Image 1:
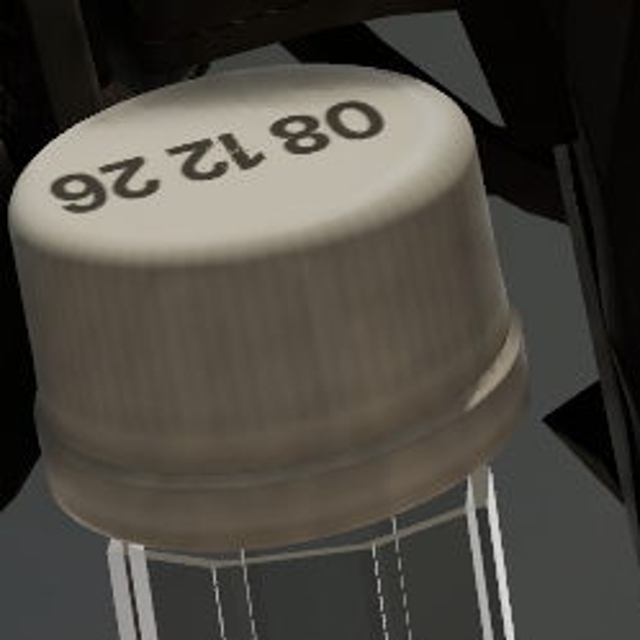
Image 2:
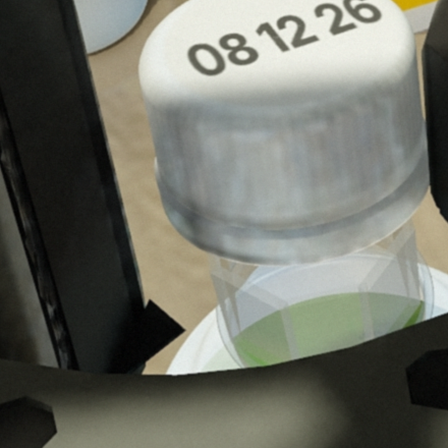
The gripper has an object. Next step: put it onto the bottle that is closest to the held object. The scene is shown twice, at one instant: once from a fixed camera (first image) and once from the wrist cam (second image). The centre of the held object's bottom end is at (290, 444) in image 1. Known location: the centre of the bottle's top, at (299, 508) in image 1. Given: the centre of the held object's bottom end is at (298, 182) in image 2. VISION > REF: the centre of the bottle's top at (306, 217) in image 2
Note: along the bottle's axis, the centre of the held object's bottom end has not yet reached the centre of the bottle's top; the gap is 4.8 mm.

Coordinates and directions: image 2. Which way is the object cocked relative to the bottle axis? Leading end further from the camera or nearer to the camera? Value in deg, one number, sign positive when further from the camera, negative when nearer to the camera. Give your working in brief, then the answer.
Leading end at (298, 182)
20 mm back along its center line: (276, 44)
If it were straight, that would be at (276, 67)
The difference has a component of 25.8 px further from the camera
At about 6.57 px/mm, that's 25.8 / 6.57 = 3.9 mm
Its top leans asin(3.9 / 20) = 11° that way, so its leading end points nearer to the camera
Final answer: -11
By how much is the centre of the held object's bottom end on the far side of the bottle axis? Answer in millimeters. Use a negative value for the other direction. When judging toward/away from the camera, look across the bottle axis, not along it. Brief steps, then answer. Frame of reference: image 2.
Image 2: leading end at (298, 182), bottle at (306, 217)
Image 1: leading end at (290, 444), bottle at (299, 508)
Let g be the gap along the axis, d the offset away from image 2's camera, and s the offset to the right in image 2
s ≈ -0.2 mm
In image 2 it looks 4.2 mm out along the axis: 0.61 g + 0.8 d = 4.2
In image 1 it looks 4.2 mm out along the axis: 0.97 g - 0.24 d + 0.02 s = 4.2
Solving: g = 4.7 mm, d = 1.6 mm
Final answer: 1.6
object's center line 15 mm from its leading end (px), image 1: (251, 236)
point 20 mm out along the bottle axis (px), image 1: (257, 212)
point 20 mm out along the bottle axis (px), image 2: (286, 108)
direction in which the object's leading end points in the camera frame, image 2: [0.06, 0.77, 0.63]
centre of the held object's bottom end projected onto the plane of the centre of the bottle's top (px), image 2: (303, 206)
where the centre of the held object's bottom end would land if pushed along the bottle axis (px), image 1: (301, 514)
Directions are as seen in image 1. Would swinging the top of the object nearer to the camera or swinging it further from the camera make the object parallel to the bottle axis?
further
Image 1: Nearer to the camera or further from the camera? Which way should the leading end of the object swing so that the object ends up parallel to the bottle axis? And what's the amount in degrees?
nearer, 11°
